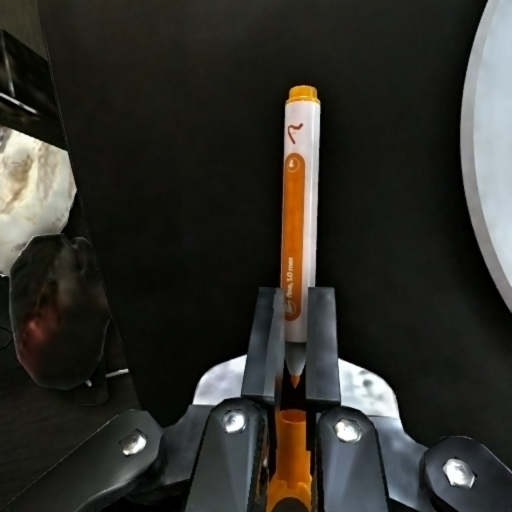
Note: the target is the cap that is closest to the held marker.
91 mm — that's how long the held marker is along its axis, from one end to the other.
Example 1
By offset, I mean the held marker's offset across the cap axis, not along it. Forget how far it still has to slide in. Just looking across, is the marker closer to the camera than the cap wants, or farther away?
farther away
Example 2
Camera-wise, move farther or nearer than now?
Nearer
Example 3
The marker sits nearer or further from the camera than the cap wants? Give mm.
Further, 2.3 mm.
